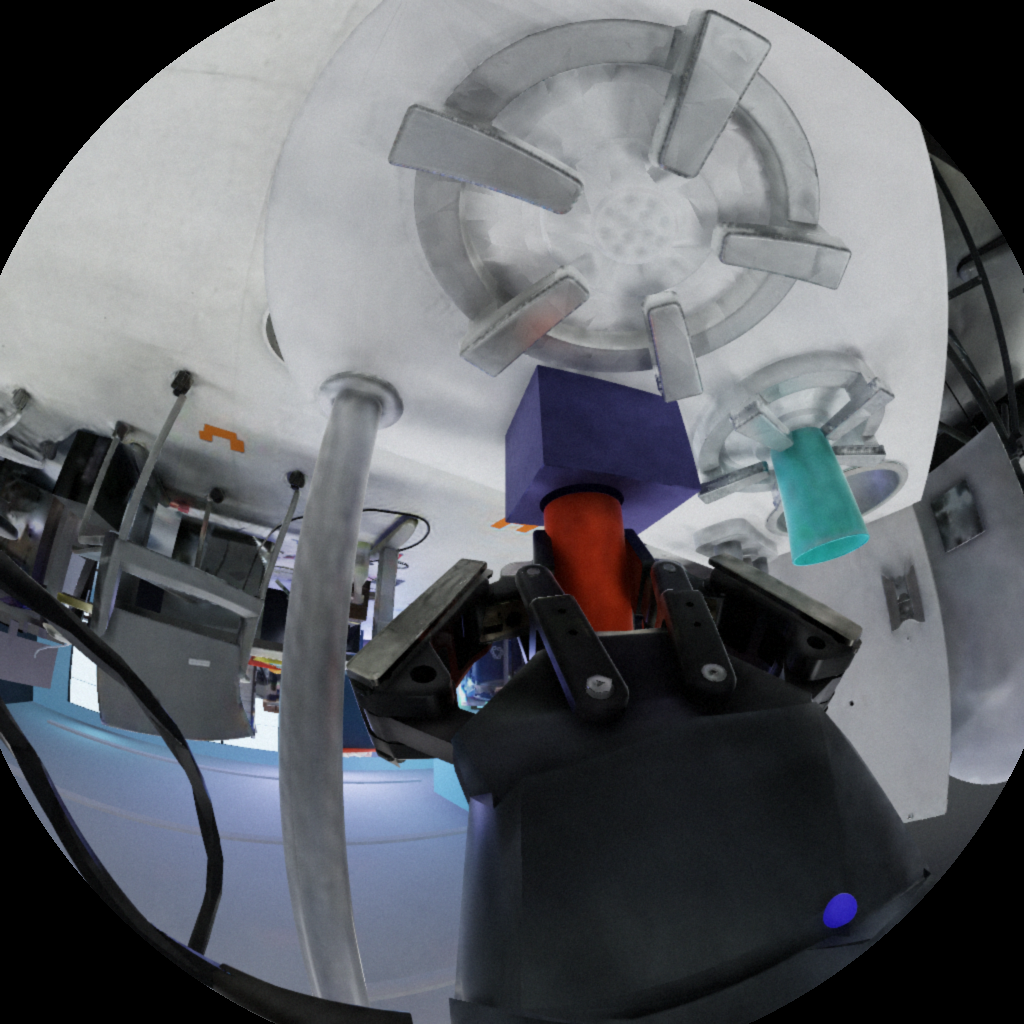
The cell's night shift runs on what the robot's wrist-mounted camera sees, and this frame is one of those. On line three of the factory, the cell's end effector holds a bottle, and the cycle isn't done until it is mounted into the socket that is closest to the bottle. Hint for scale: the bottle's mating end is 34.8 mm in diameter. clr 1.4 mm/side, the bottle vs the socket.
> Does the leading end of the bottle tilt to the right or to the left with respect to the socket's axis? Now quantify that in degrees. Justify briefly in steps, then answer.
Leading end at (582,508)
50 mm back along its center line: (590,620)
If it were straight, that would be at (590,620)
The difference has a component of 0.7 px to the left
At about 2.47 px/mm, that's 0.7 / 2.47 = 0.3 mm
Its back end leans asin(0.3 / 50) = 0° that way
=> 0°

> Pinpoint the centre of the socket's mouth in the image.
(582,504)

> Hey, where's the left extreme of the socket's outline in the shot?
(539,508)

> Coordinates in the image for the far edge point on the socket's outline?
(583,520)

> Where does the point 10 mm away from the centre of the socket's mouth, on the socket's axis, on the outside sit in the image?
(583,525)

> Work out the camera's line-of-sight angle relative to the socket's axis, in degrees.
65°

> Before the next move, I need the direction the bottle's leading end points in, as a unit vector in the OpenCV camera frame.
[0.00, -0.91, 0.41]

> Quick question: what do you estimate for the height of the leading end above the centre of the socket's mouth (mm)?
0.9 mm

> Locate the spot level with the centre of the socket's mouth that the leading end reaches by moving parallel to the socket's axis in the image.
(582,506)

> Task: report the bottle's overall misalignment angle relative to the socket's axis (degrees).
0°
